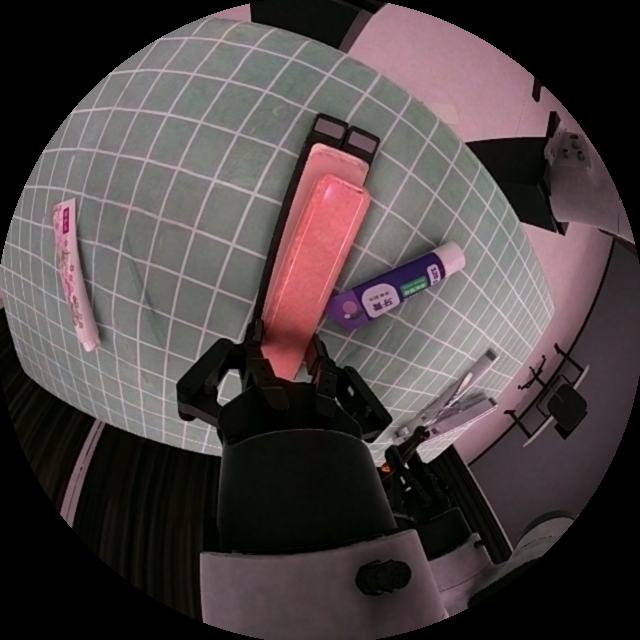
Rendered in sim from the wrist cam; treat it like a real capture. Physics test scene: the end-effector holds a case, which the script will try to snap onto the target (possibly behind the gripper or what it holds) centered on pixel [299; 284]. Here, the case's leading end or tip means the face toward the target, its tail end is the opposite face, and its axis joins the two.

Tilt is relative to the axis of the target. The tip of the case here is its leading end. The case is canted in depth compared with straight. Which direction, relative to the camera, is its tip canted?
Away from the camera
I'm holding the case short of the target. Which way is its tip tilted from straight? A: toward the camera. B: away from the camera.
B
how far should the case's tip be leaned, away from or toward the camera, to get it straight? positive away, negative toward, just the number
-2°
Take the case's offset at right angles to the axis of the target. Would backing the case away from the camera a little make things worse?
Yes
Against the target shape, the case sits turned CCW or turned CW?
CW
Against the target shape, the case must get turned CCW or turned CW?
CCW
